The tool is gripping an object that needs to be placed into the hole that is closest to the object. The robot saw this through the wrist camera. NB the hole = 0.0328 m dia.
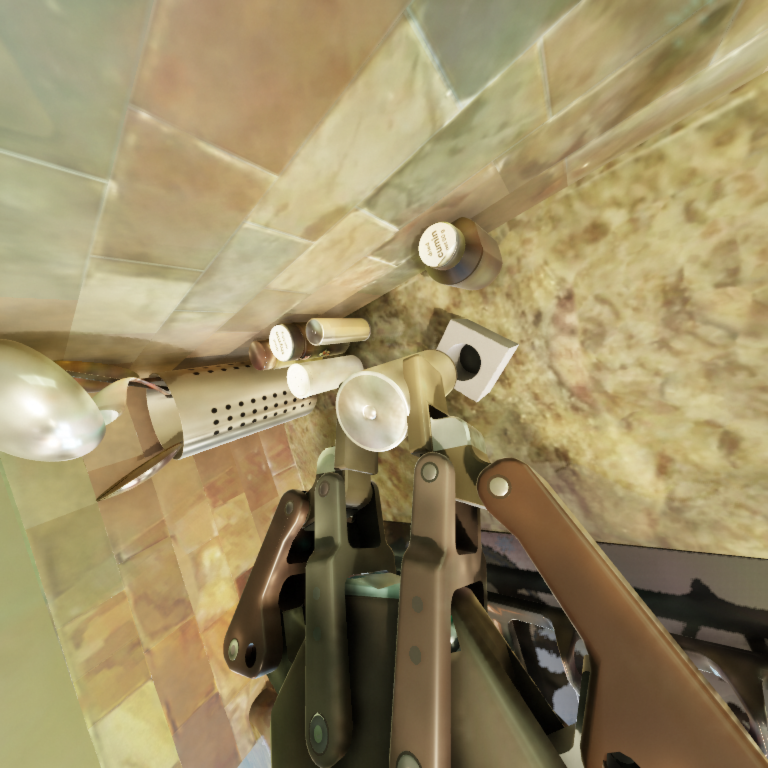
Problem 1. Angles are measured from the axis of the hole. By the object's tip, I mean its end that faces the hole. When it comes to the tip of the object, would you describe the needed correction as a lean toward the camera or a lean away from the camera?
Toward
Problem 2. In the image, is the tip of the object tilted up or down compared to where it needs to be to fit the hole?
up
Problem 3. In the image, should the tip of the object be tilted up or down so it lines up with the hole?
down
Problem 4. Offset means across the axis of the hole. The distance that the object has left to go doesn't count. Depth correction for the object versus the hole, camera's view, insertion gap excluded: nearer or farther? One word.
farther
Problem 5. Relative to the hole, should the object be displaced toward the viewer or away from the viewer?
Away from the viewer
